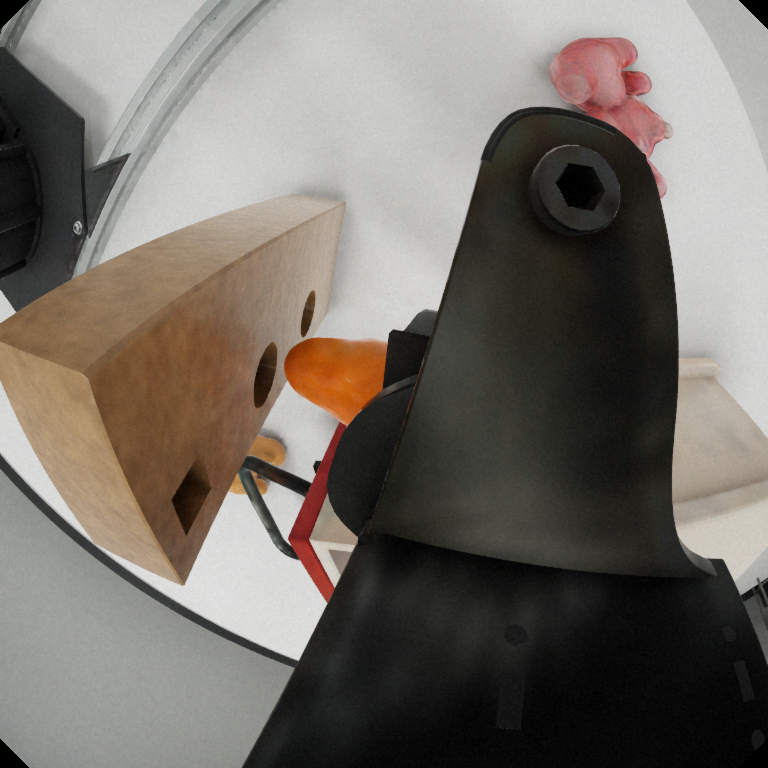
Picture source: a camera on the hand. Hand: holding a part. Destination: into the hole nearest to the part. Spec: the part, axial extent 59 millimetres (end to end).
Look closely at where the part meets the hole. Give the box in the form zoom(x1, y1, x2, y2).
zoom(210, 250, 430, 470)
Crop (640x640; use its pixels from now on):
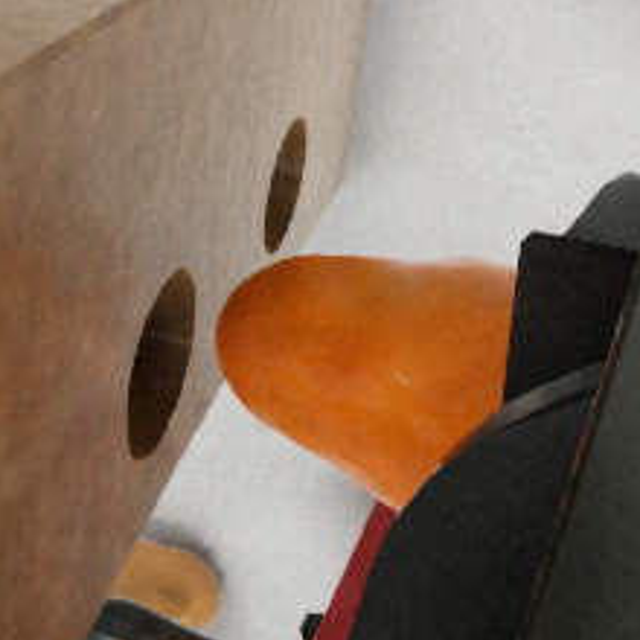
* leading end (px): [223, 318]
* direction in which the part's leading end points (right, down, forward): [-0.94, -0.31, 0.12]
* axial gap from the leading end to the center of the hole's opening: 6 mm
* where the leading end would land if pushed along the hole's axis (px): [159, 303]
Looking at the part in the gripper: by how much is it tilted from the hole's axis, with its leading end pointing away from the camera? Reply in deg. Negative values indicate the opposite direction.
9
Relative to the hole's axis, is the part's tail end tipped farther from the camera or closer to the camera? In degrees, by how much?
9° closer
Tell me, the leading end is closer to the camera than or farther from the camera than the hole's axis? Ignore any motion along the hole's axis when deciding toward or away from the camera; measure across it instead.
closer
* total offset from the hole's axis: 8 mm
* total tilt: 10°
